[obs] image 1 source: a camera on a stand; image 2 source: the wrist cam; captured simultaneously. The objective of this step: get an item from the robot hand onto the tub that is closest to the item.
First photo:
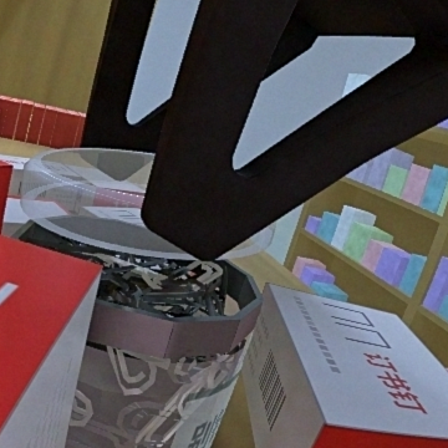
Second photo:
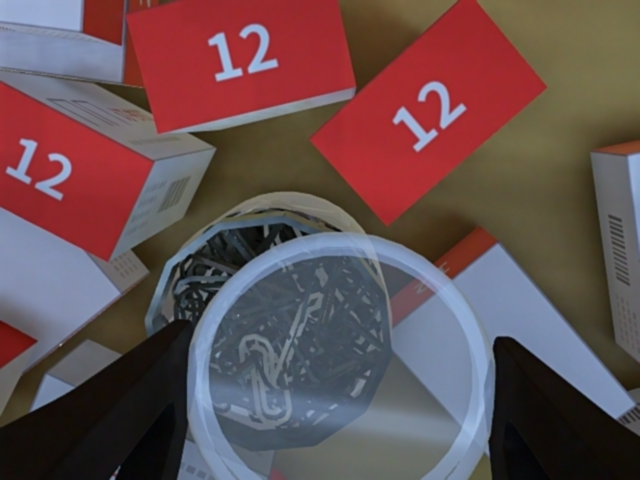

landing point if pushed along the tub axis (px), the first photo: (141, 235)
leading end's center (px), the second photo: (339, 378)
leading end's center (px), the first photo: (148, 211)
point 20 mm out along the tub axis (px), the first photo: (167, 156)
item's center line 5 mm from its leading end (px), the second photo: (339, 386)
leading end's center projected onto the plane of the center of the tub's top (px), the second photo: (339, 366)
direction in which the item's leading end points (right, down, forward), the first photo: [-0.17, 0.94, 0.29]
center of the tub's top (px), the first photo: (139, 258)

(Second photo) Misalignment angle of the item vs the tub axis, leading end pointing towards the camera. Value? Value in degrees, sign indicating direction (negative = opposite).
-6

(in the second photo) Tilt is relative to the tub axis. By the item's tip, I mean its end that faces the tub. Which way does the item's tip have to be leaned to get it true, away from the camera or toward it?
Toward

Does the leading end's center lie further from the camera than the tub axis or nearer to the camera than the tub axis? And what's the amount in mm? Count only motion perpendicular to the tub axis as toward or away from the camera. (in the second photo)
further, 2.9 mm

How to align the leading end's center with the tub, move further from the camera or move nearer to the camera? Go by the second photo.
nearer
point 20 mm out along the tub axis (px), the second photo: (252, 380)
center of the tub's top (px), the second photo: (268, 338)
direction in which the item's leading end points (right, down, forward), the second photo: [0.04, -0.08, 1.00]
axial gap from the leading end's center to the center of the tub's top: 5.7 mm
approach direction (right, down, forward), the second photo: [0.04, -0.19, 0.98]
